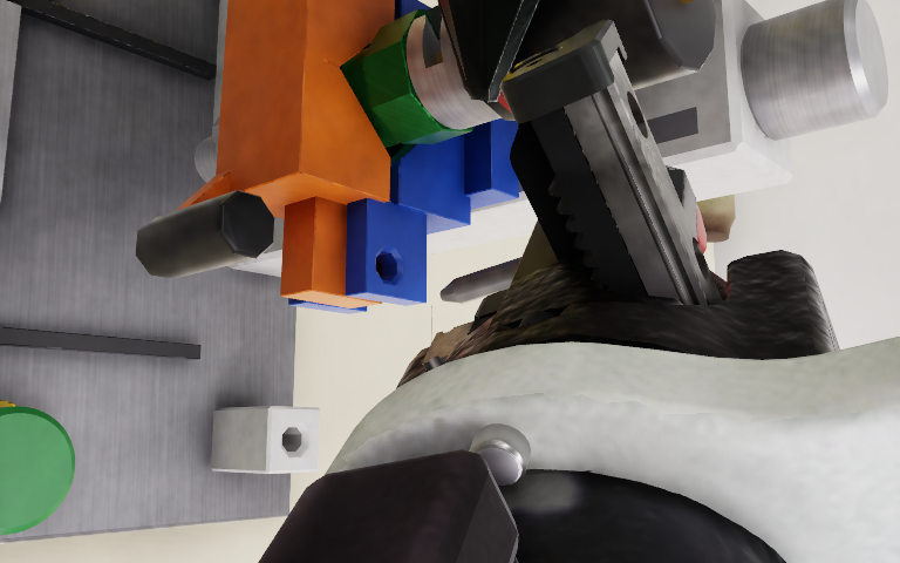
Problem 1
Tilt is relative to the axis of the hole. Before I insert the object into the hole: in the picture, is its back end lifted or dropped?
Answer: Lifted
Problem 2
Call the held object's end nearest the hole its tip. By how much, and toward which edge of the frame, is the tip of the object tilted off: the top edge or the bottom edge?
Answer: 8° toward the bottom edge
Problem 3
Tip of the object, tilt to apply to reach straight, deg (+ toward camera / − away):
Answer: -15°
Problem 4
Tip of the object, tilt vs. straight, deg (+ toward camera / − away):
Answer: 15°
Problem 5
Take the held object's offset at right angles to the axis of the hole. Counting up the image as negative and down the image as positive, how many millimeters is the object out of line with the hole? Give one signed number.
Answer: +10 mm
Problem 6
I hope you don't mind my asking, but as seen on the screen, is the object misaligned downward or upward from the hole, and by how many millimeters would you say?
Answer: Downward, 10 mm
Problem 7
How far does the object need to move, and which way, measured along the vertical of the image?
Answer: 10 mm toward the top
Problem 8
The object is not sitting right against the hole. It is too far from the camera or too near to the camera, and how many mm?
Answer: Too far from the camera, by 2 mm.
